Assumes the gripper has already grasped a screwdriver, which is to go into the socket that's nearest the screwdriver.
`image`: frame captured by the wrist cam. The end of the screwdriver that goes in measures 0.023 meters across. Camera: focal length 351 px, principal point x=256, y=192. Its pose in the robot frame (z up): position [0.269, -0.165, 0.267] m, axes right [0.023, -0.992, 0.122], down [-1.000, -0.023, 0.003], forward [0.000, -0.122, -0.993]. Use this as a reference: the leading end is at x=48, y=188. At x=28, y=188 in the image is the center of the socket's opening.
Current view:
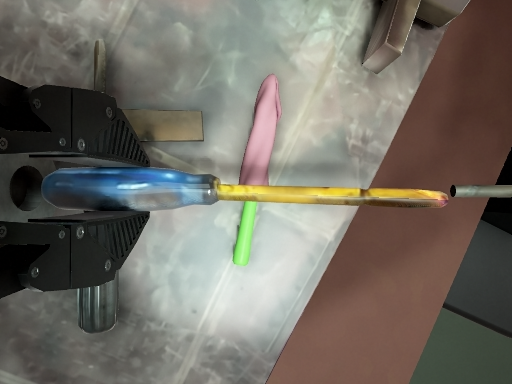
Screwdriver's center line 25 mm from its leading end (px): x=91, y=189
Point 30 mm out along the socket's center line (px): x=78, y=189
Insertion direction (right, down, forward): [-0.99, -0.01, 0.12]
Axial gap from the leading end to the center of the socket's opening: 8.8 mm
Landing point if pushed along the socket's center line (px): x=34, y=188

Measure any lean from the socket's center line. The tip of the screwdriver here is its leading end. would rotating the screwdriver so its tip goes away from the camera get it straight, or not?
yes

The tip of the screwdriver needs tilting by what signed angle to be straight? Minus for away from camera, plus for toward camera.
-2°

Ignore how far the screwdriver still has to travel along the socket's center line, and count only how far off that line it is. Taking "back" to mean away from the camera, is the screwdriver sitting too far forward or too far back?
too far back

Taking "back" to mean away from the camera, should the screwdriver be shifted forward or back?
forward

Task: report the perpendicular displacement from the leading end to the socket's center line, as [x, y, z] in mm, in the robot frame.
[-0.1, 1.1, 4.2]

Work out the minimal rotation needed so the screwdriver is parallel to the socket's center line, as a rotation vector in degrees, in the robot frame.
[-2, 0, 0]

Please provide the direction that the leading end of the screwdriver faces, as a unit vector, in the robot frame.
[-0.01, 0.98, -0.20]
